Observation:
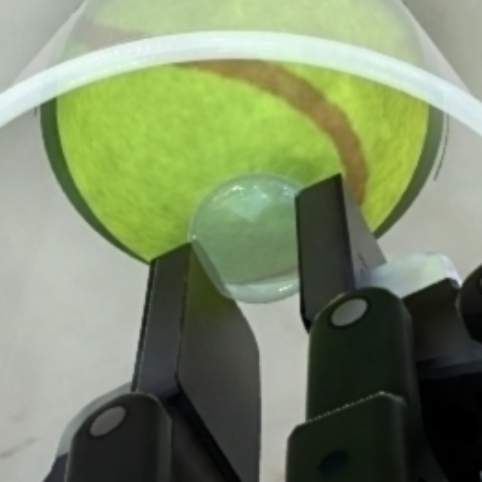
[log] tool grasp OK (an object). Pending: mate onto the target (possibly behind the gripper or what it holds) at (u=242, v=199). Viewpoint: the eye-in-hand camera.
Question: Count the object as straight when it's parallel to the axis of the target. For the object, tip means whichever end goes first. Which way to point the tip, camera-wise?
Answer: Toward the camera.
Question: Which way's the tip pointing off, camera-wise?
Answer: Away from the camera.
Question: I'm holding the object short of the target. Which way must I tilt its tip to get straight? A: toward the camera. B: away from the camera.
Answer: A
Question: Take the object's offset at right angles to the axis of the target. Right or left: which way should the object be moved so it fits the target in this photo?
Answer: left
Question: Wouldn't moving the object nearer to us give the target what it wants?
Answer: Yes
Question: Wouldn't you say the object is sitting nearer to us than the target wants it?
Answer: No
